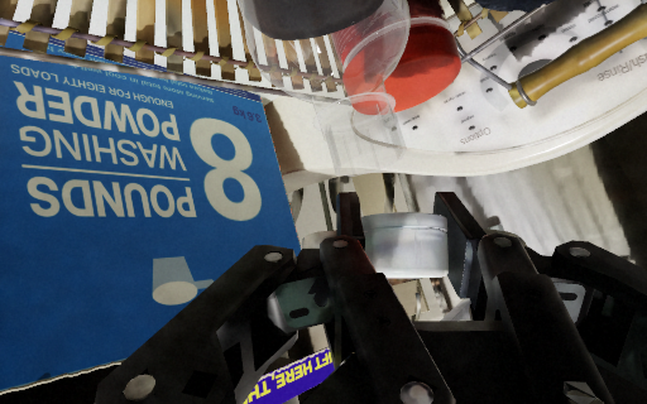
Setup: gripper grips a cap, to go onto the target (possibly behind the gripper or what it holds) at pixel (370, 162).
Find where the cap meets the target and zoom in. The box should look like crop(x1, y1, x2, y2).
crop(300, 90, 490, 280)
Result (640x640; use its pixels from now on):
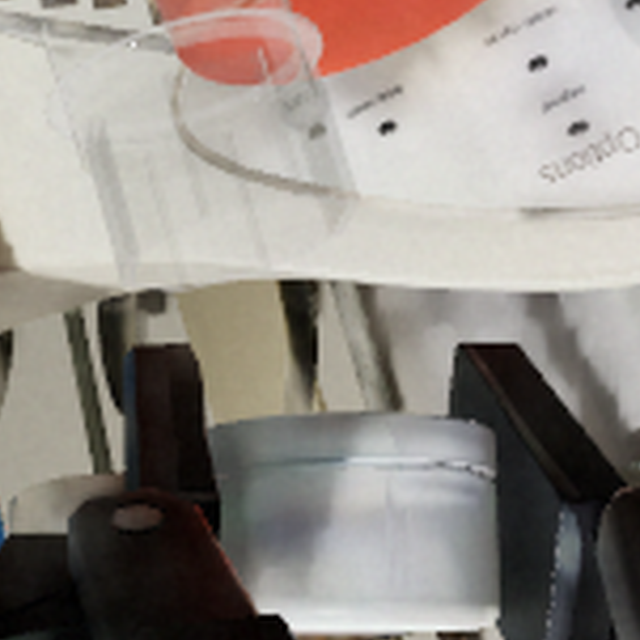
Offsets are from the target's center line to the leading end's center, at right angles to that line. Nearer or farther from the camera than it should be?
farther
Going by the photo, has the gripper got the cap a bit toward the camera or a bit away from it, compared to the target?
A bit away from the camera, 3 mm.
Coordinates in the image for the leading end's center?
(339, 437)
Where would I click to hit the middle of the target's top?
(237, 245)
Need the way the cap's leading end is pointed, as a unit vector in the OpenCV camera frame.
[0.00, -0.98, 0.20]
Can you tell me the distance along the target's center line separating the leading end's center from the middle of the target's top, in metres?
0.022 m
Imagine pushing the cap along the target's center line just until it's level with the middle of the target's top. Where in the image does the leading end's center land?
(280, 240)
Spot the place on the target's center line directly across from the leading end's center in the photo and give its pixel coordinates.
(296, 445)
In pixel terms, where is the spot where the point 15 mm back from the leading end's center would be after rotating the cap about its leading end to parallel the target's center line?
(381, 579)
